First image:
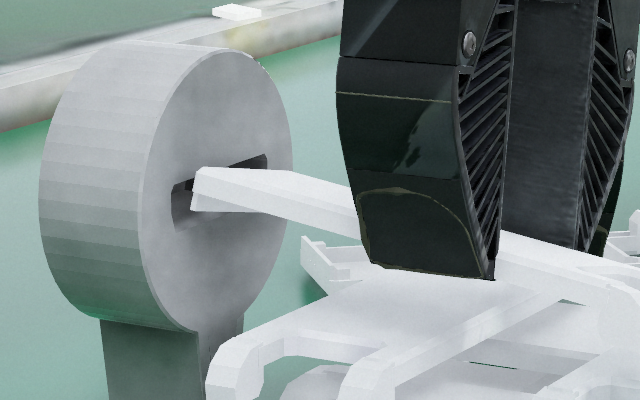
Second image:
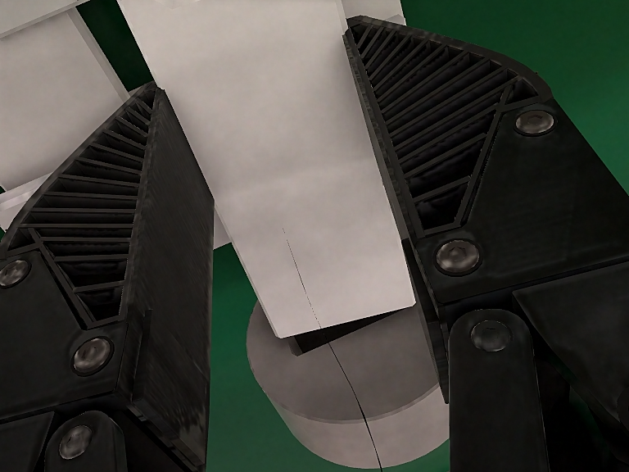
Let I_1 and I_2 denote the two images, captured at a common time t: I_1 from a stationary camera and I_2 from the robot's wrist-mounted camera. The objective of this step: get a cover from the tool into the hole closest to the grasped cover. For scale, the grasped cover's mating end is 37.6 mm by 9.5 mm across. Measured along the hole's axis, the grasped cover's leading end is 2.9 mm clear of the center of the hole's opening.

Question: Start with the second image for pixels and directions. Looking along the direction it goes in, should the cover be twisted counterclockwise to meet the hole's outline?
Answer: Yes.

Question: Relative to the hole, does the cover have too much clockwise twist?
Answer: Yes.

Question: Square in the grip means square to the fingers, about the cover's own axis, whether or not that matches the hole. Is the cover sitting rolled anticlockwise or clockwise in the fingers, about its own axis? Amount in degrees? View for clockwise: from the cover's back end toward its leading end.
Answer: 1 deg clockwise

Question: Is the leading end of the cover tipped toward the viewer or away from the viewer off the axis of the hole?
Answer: toward

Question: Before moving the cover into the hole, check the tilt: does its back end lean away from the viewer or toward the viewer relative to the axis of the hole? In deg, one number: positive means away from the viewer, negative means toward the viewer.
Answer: 7

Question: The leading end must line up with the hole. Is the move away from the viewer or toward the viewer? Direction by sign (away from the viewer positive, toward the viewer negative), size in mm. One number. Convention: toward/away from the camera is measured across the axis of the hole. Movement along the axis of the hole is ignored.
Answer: 1

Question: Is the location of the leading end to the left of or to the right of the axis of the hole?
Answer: left
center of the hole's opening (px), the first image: [220, 192]
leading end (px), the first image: [237, 189]
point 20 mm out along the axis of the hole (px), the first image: [300, 202]
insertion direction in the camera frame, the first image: [-0.86, -0.11, 0.49]
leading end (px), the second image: [345, 312]
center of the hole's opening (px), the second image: [354, 313]
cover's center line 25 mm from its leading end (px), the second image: [319, 239]
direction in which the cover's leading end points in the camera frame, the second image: [0.28, 0.76, 0.58]
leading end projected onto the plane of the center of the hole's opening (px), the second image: [347, 318]
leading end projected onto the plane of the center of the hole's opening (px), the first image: [226, 187]

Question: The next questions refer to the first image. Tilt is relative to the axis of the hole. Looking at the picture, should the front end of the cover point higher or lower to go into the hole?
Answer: lower

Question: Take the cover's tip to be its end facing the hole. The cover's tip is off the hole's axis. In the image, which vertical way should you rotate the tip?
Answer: Down

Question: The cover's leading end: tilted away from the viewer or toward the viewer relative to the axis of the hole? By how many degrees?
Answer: 0 deg

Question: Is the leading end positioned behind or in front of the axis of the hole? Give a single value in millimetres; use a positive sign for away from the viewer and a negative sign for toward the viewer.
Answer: 2

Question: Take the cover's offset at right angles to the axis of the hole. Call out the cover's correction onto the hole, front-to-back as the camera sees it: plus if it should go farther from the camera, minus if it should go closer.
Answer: -2 mm
